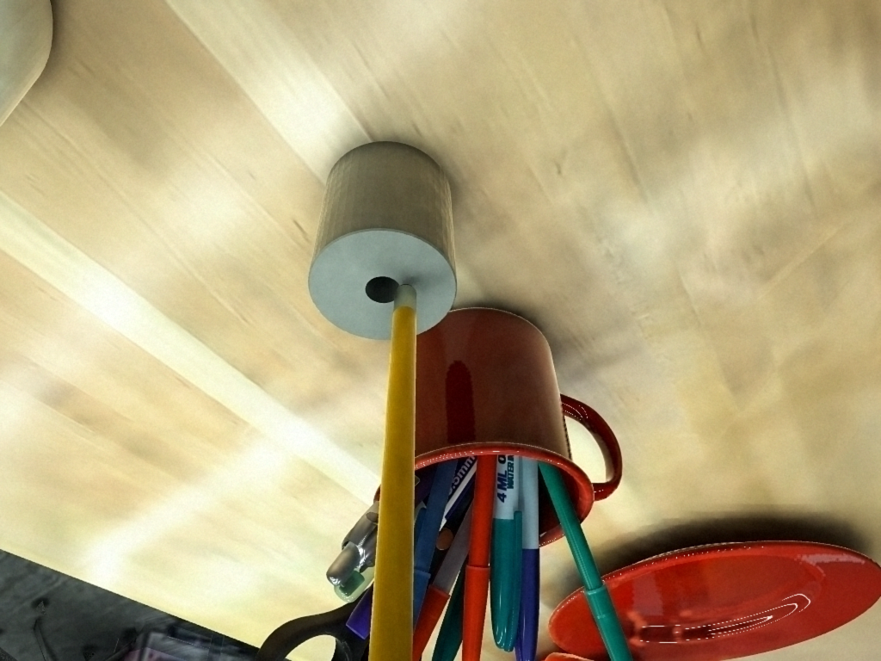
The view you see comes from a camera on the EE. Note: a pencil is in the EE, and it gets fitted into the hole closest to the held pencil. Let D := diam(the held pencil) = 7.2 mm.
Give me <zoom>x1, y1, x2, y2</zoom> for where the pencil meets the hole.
<zoom>340, 230, 470, 360</zoom>
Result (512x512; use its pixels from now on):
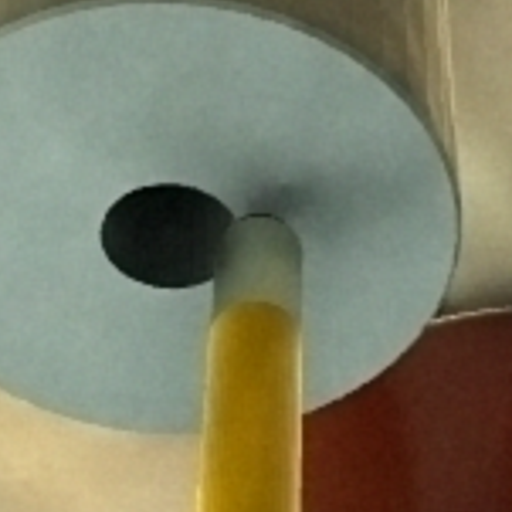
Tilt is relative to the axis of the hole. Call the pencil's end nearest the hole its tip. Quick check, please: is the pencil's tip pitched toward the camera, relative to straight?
No
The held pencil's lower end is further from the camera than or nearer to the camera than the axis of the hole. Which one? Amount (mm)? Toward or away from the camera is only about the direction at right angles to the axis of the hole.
nearer, 2.9 mm
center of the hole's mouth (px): (170, 237)
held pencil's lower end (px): (259, 241)
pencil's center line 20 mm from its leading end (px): (254, 375)
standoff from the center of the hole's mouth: 3.3 mm
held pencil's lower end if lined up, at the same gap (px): (169, 263)
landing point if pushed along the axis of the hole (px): (260, 215)
